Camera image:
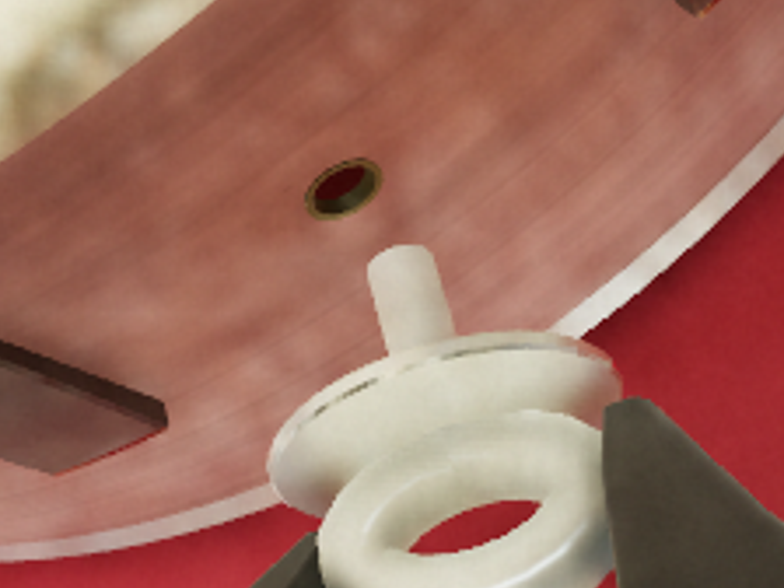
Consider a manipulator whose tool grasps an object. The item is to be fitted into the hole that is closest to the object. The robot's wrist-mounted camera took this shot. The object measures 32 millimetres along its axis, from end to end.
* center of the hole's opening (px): (345, 192)
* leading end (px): (399, 265)
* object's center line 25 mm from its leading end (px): (480, 547)
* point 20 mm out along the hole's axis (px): (441, 360)
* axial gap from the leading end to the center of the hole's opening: 14.5 mm
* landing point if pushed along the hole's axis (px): (327, 140)
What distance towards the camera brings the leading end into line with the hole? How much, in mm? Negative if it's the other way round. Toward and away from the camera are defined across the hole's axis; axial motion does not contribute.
-8.0
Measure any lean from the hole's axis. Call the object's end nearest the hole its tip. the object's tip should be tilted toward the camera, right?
yes
